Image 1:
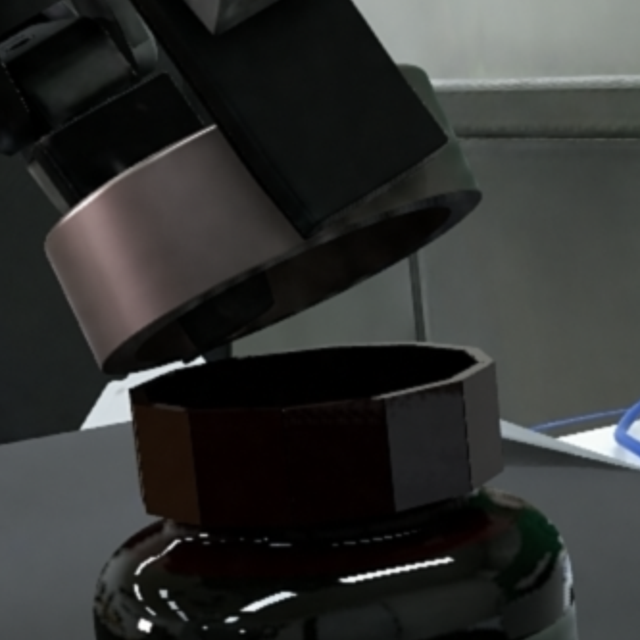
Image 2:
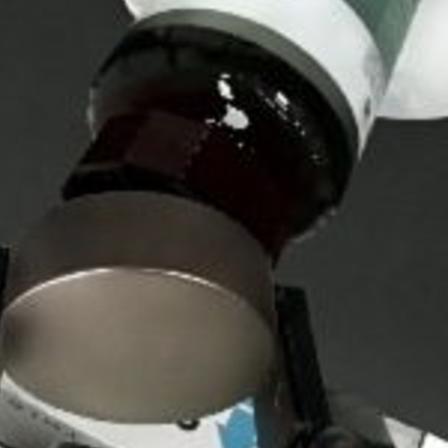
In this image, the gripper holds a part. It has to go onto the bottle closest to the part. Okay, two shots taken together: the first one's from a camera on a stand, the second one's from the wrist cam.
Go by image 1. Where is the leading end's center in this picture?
(293, 285)
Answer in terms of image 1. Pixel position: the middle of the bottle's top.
(310, 374)
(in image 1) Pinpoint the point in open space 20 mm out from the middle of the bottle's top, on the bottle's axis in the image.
(294, 222)
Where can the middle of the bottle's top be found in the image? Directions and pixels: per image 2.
(160, 241)
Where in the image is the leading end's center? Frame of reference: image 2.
(138, 284)
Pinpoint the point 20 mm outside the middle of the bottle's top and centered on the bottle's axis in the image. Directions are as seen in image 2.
(117, 317)
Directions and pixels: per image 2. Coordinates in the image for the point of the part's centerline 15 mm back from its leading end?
(134, 346)
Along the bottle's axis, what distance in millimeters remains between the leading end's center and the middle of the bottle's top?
11.9 mm
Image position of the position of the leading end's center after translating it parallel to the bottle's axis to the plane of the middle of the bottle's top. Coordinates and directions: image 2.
(163, 240)
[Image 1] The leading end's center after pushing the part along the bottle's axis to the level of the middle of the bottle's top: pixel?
(302, 375)
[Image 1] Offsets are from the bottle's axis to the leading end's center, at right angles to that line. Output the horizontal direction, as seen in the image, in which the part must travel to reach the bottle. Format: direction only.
right
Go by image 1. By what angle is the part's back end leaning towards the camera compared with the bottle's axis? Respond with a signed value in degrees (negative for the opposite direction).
-16
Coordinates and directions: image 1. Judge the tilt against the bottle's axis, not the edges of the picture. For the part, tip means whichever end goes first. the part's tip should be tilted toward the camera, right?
no
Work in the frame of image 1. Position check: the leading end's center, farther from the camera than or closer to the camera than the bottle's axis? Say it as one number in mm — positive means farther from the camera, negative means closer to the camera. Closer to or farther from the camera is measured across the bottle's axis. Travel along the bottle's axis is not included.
0.1
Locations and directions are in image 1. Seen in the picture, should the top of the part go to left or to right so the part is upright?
right
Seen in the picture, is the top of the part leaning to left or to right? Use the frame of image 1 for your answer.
left
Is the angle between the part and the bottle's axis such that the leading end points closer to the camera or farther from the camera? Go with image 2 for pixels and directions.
Farther
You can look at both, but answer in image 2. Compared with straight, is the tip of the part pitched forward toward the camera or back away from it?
The tip is pitched back away from the camera.
